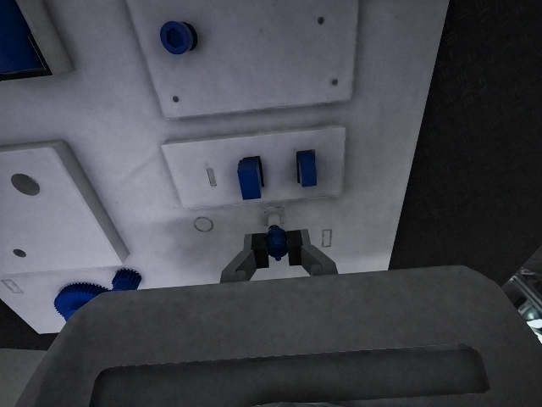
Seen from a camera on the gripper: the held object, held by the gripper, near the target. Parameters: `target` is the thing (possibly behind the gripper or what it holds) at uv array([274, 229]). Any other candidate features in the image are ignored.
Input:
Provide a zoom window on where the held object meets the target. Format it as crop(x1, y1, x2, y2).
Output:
crop(230, 200, 330, 300)
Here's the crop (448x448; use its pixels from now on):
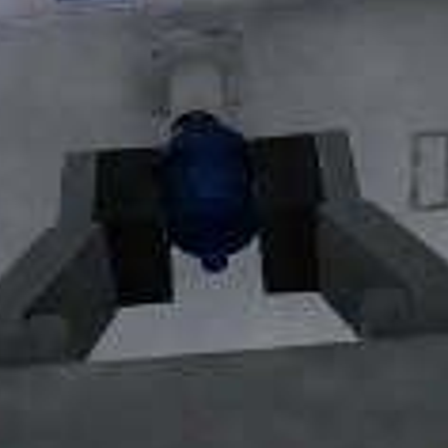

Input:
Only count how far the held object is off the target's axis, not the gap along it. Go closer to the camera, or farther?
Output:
Farther.

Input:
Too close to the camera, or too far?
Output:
Too close.

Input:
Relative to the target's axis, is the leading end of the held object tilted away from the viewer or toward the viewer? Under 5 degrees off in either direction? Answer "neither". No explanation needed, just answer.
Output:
neither
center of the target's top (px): (196,132)
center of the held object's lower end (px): (208,158)
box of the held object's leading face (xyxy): [161, 122, 255, 192]
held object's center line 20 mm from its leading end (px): (213,254)
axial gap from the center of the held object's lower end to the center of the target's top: 11.5 mm
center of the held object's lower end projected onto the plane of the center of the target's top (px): (206,111)
